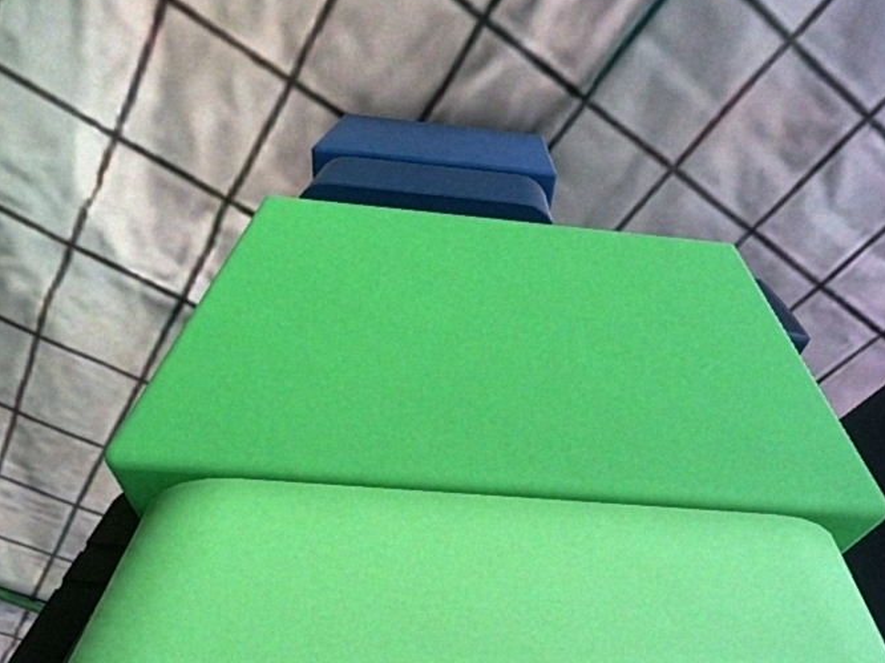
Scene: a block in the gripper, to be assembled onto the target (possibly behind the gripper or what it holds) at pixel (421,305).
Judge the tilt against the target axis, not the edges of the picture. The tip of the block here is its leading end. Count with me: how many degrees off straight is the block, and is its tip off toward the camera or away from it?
9.9 degrees, toward the camera.
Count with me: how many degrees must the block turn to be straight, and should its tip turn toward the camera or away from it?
9.9 degrees, away from the camera.
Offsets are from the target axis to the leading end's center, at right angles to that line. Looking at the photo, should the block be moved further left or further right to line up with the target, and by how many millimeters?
Further left, 13.2 mm
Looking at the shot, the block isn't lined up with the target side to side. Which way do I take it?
Left
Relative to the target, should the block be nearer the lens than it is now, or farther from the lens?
Farther
